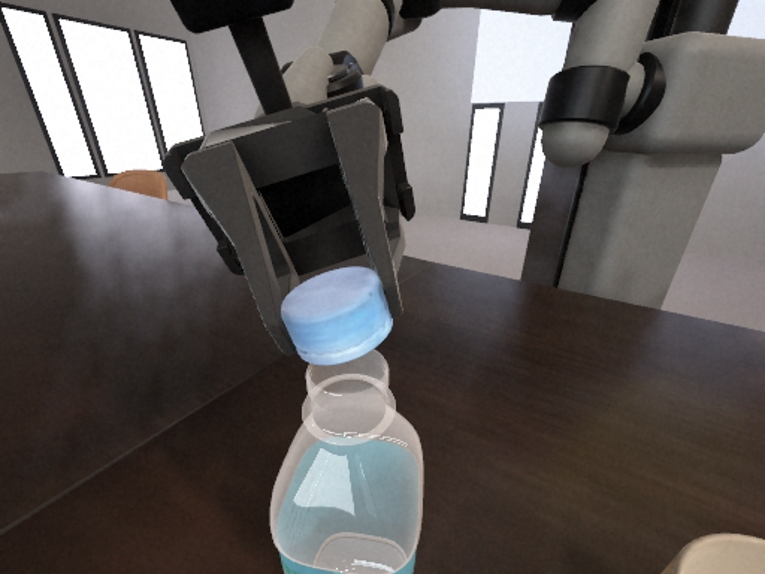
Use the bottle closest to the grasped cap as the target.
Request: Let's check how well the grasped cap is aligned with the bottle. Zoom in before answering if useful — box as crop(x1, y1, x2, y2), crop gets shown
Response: crop(260, 240, 430, 410)
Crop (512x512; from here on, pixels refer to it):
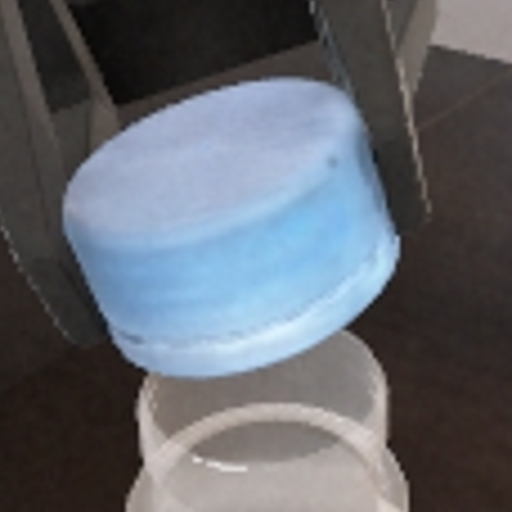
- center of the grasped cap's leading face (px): [257, 277]
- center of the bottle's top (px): [263, 384]
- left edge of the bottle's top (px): [136, 393]
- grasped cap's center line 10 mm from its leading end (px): [226, 196]
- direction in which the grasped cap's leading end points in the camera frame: [0.26, 0.86, 0.43]
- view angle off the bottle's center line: 51.3°

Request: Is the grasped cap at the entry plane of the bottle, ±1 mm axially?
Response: no
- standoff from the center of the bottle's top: 13 mm
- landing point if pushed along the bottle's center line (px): [262, 381]
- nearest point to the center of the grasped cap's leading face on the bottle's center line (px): [259, 281]

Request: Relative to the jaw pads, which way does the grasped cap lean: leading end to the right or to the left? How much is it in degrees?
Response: 0.1° left

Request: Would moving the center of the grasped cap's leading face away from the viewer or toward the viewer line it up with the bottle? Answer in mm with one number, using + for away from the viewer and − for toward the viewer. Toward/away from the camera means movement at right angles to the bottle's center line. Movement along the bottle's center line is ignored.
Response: -1

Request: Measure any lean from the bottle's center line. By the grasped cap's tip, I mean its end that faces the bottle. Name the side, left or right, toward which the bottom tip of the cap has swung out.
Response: right

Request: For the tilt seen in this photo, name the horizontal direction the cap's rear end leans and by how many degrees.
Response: Left, 15.6°
